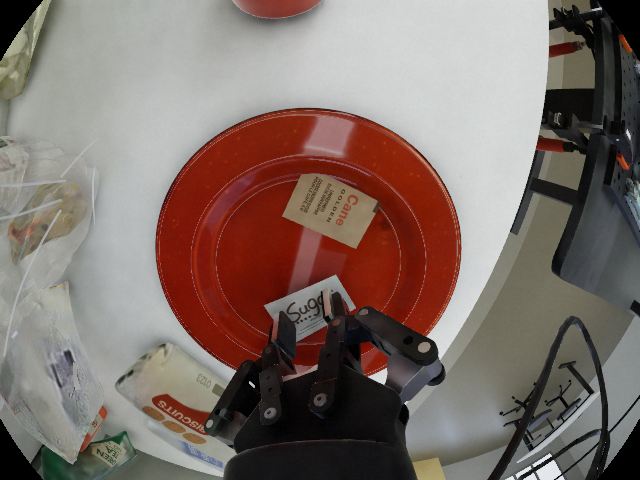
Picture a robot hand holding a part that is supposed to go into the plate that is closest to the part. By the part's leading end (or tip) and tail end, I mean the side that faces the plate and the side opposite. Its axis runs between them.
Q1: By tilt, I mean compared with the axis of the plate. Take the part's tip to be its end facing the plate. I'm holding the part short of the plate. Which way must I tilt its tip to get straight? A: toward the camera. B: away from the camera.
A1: A
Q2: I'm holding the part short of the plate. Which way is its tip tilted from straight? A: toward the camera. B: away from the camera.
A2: B
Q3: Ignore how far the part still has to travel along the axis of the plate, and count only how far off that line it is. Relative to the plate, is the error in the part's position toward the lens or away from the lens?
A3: Away from the lens
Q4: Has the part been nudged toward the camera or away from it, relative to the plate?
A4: Away from it
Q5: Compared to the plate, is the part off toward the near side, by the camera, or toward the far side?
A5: Toward the far side, 19 mm.
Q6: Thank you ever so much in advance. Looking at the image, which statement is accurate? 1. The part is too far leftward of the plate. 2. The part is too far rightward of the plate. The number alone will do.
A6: 2
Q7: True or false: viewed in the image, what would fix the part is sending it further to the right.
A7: False
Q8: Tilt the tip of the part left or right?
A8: Left
